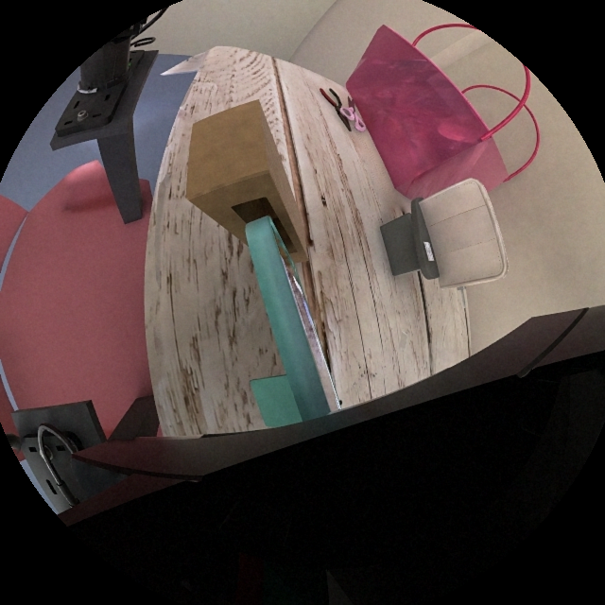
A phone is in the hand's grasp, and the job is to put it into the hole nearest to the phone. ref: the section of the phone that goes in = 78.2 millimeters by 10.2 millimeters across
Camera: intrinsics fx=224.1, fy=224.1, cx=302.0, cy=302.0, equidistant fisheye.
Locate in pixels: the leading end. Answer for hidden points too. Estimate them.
[274, 245]
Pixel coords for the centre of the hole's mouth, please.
[273, 235]
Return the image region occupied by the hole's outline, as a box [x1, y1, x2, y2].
[229, 196, 297, 256]
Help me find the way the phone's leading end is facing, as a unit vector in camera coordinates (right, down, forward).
[-0.30, -0.94, 0.16]
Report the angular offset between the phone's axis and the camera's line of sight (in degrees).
65°
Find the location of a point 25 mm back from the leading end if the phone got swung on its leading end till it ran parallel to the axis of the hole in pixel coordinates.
[281, 290]
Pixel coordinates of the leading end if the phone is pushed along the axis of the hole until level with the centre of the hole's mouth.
[273, 235]
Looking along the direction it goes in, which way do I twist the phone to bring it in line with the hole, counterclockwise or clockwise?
Twist it 2° counterclockwise.
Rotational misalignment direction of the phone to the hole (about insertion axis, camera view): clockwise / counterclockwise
clockwise
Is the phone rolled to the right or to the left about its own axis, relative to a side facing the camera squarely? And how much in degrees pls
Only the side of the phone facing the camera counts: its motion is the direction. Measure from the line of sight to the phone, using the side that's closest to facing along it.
left, 6°
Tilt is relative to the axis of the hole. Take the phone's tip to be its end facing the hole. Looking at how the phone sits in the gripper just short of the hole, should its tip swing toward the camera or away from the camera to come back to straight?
Its tip should swing 7° toward the camera.
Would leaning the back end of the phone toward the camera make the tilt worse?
Yes
